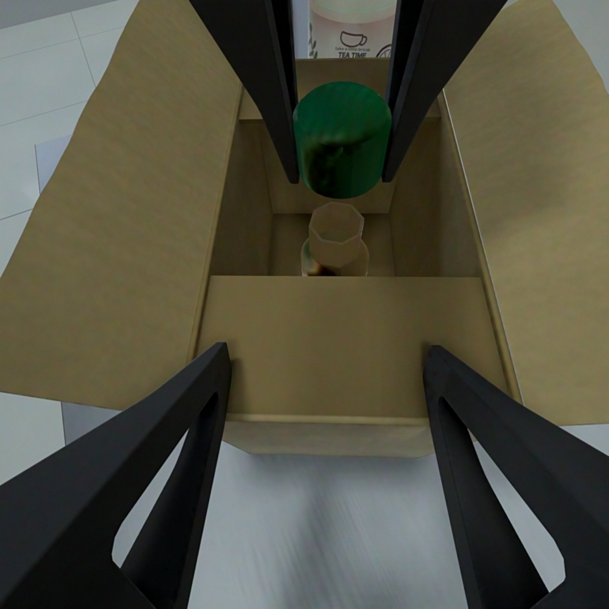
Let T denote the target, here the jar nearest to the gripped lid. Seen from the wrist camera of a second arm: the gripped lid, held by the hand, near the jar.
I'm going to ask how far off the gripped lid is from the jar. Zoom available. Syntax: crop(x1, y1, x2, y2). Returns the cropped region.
crop(230, 40, 450, 260)
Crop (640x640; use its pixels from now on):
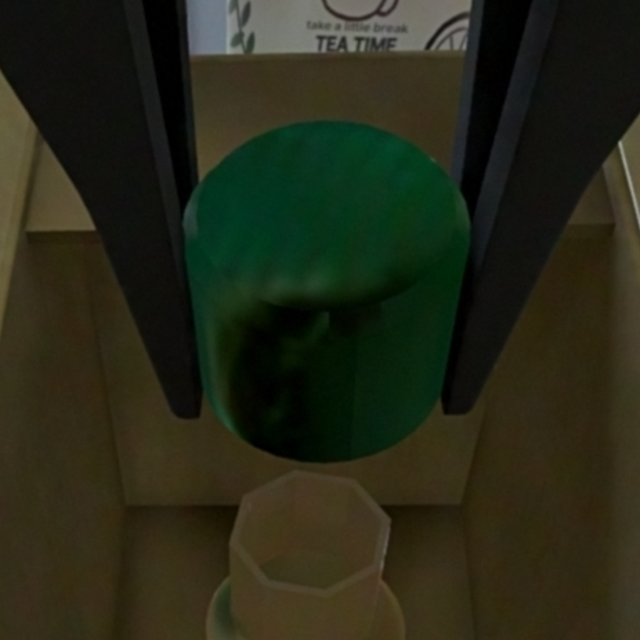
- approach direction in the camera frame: [0.03, 0.46, 0.89]
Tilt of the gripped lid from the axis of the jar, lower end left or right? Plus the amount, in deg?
1.1° right
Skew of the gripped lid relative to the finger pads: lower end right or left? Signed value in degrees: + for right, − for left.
0.0
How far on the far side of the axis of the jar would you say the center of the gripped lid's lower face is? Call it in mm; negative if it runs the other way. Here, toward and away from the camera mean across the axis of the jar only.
-3.8
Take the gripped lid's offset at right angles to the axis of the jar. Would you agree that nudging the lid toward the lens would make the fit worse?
Yes
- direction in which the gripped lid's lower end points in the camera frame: [0.06, 0.34, 0.94]
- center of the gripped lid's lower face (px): (321, 363)
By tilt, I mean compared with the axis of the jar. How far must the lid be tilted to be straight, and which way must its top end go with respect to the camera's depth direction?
7.6 degrees, top end away from the camera
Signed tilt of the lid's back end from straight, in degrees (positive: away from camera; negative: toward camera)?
-7.6°
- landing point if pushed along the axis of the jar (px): (308, 548)
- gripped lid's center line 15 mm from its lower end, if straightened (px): (329, 258)
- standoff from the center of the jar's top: 36.8 mm
